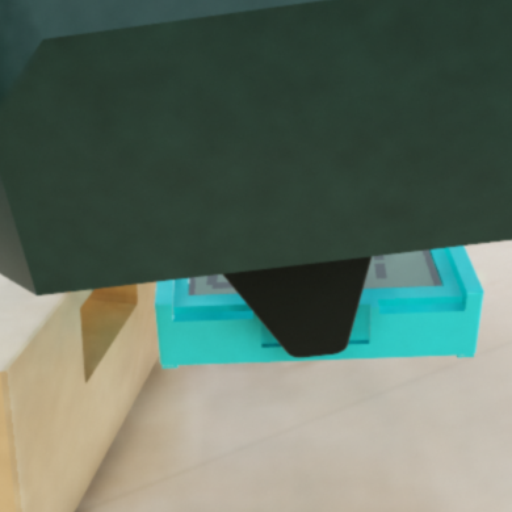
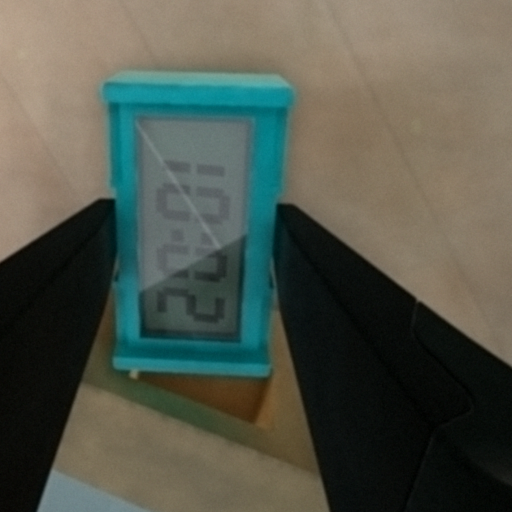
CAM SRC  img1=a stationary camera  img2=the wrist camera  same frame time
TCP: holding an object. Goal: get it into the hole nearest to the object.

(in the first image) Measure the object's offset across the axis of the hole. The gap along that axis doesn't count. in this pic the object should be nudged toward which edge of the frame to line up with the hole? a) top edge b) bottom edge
b

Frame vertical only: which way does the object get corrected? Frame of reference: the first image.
Toward the bottom

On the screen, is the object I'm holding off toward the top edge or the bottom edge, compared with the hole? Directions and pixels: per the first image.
top

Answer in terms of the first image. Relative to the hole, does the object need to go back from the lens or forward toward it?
Forward toward the lens, 3 mm.

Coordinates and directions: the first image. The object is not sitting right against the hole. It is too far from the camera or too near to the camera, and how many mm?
Too far from the camera, by 3 mm.

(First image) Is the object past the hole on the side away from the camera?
Yes

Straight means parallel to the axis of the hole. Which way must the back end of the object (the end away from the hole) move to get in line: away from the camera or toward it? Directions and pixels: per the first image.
Toward it

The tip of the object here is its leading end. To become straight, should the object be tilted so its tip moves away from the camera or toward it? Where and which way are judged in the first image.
It should be tilted so its tip moves away from the camera.

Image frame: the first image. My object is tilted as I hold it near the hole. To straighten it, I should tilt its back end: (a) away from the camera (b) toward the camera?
b

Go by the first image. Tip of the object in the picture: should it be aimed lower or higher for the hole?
higher

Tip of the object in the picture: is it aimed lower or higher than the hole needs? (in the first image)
lower
